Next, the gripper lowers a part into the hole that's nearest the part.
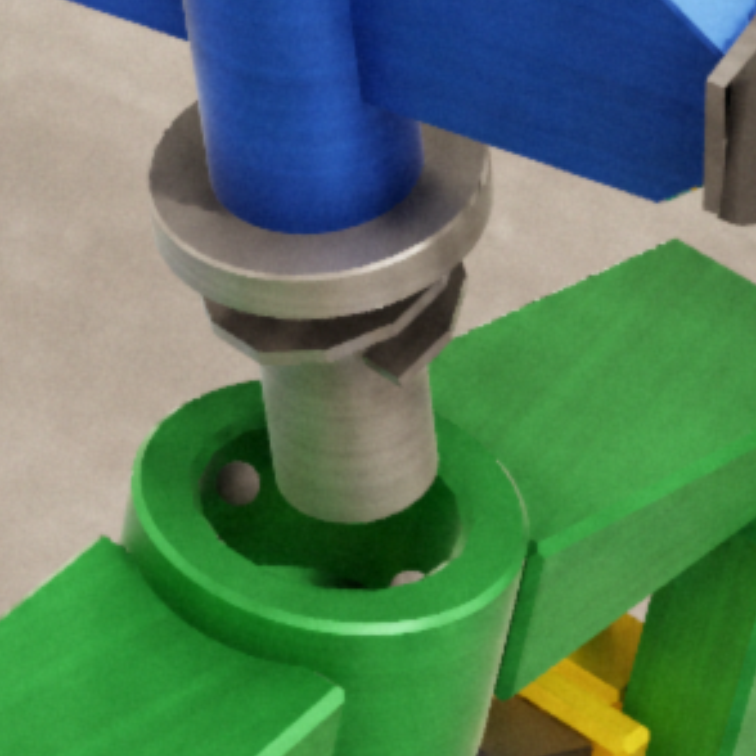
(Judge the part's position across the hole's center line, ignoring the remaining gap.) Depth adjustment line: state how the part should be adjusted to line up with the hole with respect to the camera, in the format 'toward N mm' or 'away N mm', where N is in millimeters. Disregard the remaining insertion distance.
away 3 mm
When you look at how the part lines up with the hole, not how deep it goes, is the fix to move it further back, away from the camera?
Yes
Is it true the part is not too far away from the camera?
Yes
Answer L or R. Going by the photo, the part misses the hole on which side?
R
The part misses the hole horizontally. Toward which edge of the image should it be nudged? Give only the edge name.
left
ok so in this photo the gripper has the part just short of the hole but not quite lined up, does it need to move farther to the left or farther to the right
farther to the left
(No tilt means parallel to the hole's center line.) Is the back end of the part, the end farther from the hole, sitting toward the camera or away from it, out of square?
Toward the camera
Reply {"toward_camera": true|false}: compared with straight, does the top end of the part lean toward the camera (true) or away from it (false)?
{"toward_camera": true}
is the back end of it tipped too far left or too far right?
left
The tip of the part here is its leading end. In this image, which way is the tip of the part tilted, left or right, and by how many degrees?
Right, 14 degrees
